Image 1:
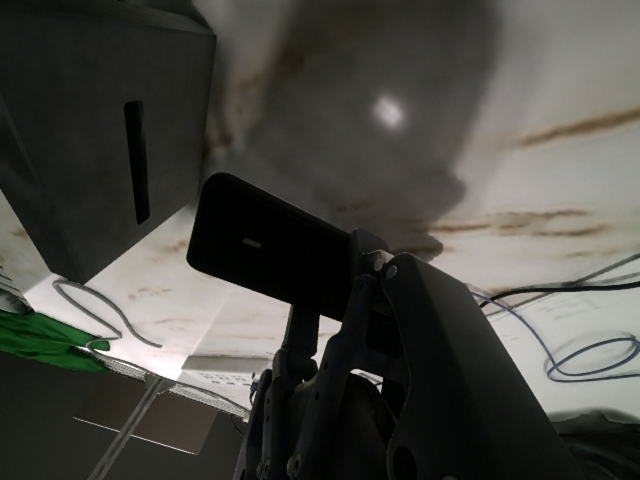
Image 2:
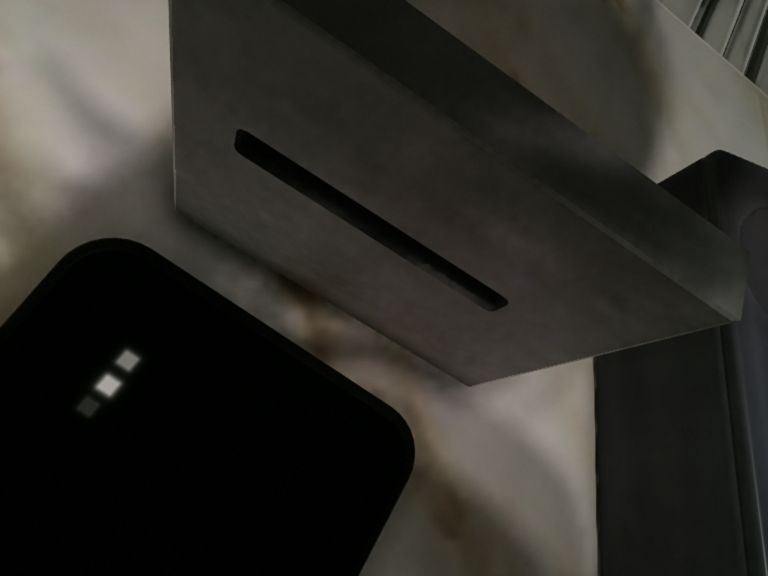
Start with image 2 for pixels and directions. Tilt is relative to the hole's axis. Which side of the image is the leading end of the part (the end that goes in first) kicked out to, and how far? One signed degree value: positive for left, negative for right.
-3°
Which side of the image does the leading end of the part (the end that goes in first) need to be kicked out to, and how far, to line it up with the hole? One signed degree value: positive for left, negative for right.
3°
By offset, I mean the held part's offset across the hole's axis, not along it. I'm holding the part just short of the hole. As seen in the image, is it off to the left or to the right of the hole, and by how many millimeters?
To the left, 7 mm
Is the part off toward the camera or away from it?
toward
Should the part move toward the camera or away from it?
away
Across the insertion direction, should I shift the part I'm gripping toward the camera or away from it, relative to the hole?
I should shift it away from the camera.
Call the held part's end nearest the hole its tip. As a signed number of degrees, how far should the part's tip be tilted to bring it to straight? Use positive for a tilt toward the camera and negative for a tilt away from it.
-7°
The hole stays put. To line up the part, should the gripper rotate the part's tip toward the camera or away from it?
Rotate the tip 7° away from the camera.
